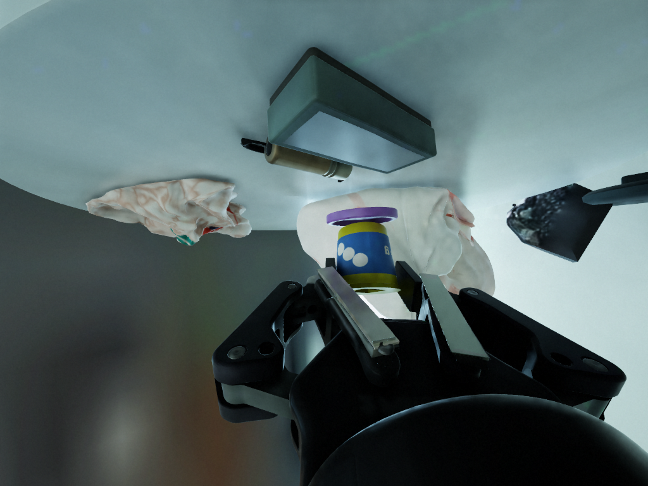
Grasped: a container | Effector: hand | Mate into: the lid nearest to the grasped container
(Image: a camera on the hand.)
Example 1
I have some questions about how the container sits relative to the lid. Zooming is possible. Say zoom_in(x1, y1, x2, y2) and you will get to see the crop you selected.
zoom_in(300, 200, 410, 310)
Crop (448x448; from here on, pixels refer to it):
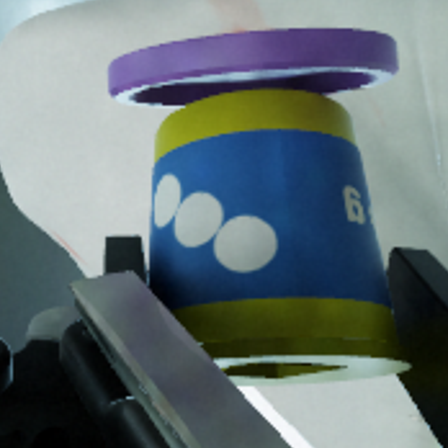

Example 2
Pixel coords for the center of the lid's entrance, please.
(249, 89)

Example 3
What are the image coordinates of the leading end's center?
(251, 127)

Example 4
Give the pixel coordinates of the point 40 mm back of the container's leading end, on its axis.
(266, 333)

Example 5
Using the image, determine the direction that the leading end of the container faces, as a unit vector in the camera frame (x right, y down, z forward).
[-0.01, -0.94, 0.33]

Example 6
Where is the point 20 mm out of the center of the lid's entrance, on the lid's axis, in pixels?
(255, 199)

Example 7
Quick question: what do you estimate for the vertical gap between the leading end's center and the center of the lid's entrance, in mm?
6 mm

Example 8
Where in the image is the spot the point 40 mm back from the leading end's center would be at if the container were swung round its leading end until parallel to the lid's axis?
(264, 332)

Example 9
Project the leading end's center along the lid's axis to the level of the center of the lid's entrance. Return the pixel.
(249, 97)

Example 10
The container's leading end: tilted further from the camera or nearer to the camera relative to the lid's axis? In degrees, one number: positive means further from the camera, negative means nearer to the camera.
17.6

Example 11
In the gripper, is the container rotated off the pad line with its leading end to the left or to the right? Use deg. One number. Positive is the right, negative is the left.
-2.4

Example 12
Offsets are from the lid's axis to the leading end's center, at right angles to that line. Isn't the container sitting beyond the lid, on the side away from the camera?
Yes

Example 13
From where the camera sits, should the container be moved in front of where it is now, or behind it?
in front

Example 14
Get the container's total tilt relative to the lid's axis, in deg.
17.6°
